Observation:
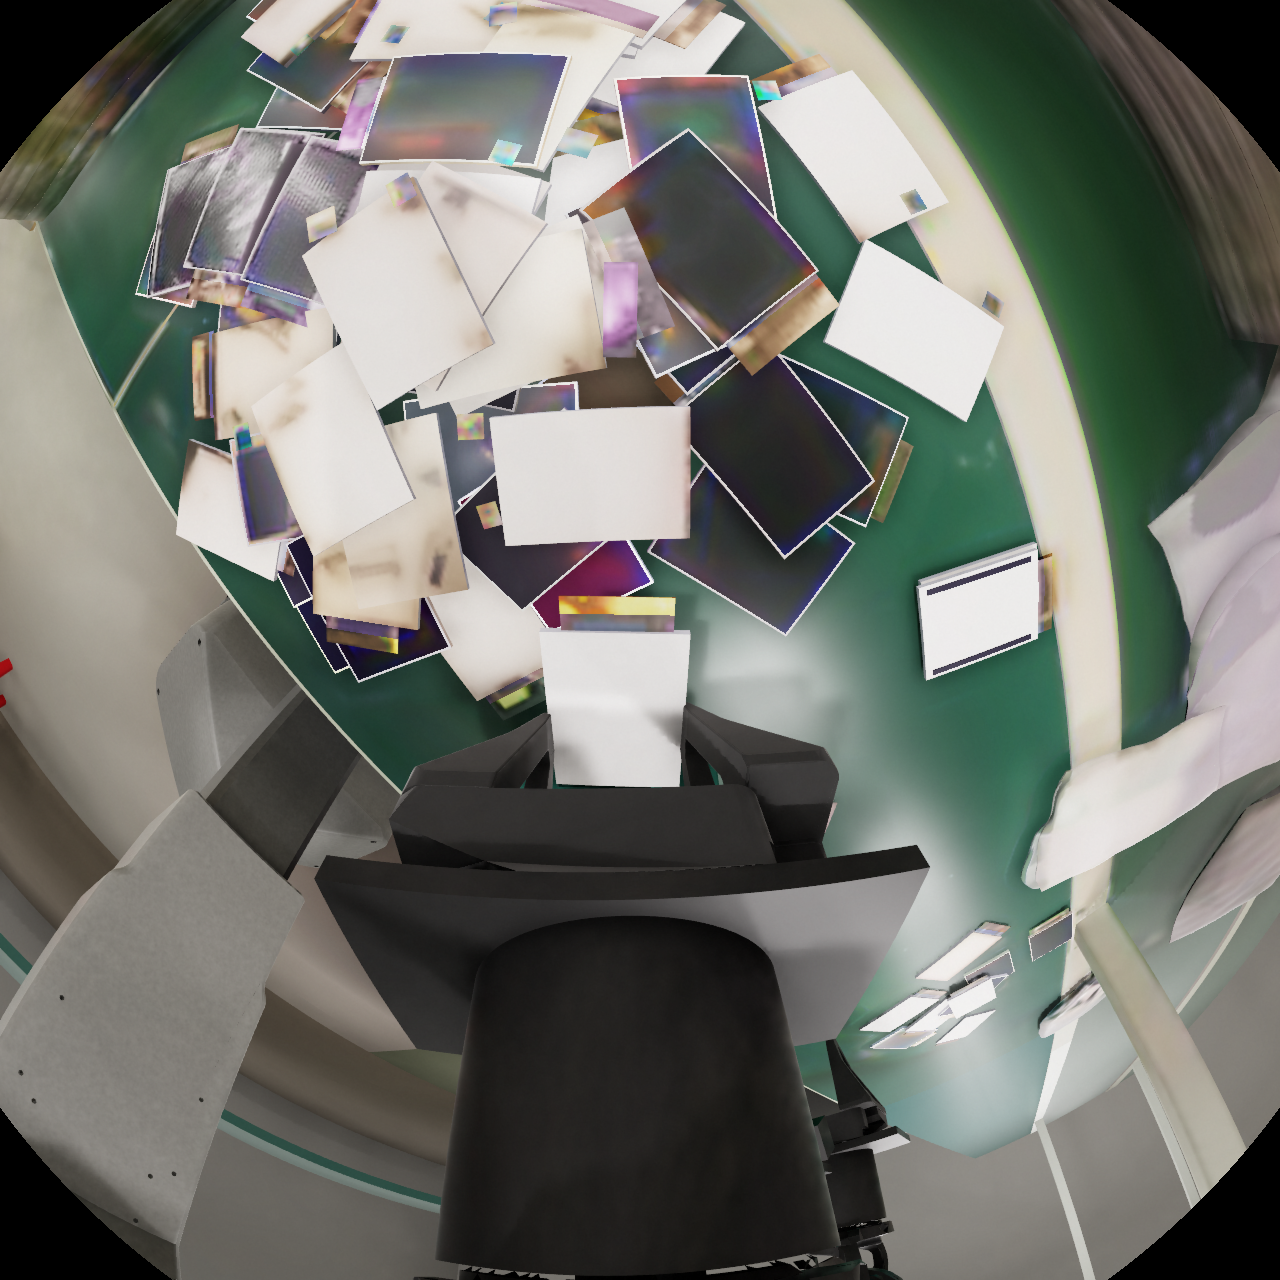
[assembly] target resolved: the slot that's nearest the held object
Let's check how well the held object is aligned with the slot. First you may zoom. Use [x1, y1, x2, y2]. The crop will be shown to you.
[490, 540, 770, 820]
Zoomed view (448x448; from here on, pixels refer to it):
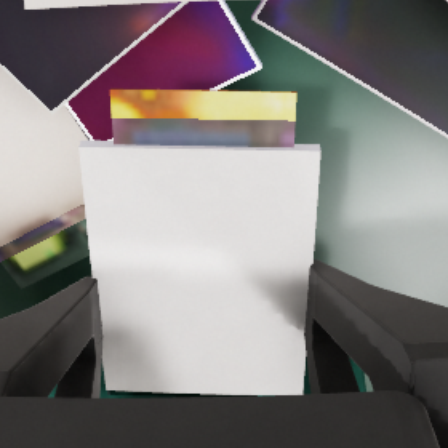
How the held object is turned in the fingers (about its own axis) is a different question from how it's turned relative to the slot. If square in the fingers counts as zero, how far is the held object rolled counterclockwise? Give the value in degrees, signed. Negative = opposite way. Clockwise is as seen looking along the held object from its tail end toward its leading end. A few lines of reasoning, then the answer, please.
Across its leading end, its midline runs from [109, 386] to [300, 392]
Square in the fingers, that would run from [108, 391] to [299, 387]
So it's rolled about 4° clockwise
Answer: -4
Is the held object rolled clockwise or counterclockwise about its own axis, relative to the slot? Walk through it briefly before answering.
Across its leading end, its midline runs from [109, 386] to [300, 392]
Matched to the slot, that would run from [108, 388] to [299, 390]
So it's rolled about 2° clockwise
Answer: clockwise
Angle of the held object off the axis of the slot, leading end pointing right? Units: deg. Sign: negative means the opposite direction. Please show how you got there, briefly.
Leading end at [204, 390]
50 mm back along its center line: [202, 206]
If it were straight, that would be at [199, 240]
The difference has a component of 4.1 px right
At about 5.39 px/mm, that's 4.1 / 5.39 = 0.8 mm
Its tail end leans asin(0.8 / 50) = 1° that way, so its leading end points left
Answer: -1
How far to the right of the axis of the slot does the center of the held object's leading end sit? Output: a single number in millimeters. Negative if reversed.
-0.1
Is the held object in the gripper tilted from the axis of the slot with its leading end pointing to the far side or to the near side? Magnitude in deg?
near side, 11°
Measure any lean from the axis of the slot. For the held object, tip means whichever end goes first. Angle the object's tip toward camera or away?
away
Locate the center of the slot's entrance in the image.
[204, 390]
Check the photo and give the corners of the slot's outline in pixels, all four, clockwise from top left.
[108, 382], [301, 383], [302, 395], [106, 394]
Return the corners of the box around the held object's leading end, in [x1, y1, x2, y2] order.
[108, 382, 300, 396]
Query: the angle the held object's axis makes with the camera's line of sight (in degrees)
44°
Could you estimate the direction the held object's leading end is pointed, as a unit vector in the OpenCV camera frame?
[-0.02, 0.86, 0.52]
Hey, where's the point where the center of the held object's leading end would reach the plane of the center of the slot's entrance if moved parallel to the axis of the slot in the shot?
[204, 399]
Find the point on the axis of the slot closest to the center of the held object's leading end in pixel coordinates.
[204, 380]
